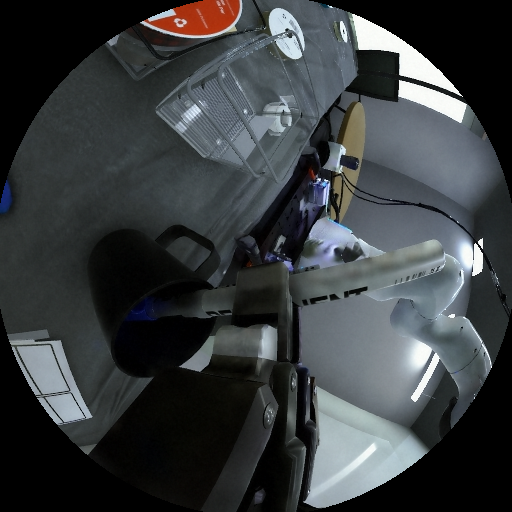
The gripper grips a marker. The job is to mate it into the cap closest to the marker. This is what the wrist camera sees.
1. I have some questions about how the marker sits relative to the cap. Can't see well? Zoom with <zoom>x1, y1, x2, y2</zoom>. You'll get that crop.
<zoom>90, 240, 260, 410</zoom>
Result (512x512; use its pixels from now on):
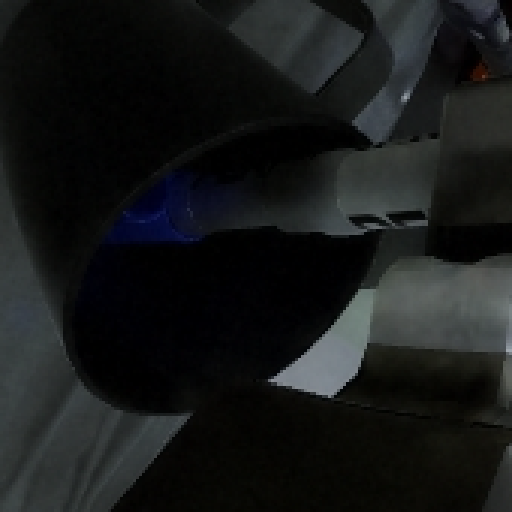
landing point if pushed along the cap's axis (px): (162, 204)
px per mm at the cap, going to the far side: 3.2
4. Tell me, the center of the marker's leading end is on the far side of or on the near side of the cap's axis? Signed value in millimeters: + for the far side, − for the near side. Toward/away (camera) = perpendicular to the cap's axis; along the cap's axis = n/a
6
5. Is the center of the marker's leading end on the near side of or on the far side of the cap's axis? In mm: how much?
6 mm to the far side
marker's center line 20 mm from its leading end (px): (337, 192)
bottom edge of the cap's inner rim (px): (145, 216)
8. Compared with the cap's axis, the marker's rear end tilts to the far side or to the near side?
near side
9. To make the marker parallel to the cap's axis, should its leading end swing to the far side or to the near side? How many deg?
11 degrees to the near side
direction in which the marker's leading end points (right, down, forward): [-0.90, 0.22, 0.37]
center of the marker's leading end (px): (264, 199)
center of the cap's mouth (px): (142, 182)
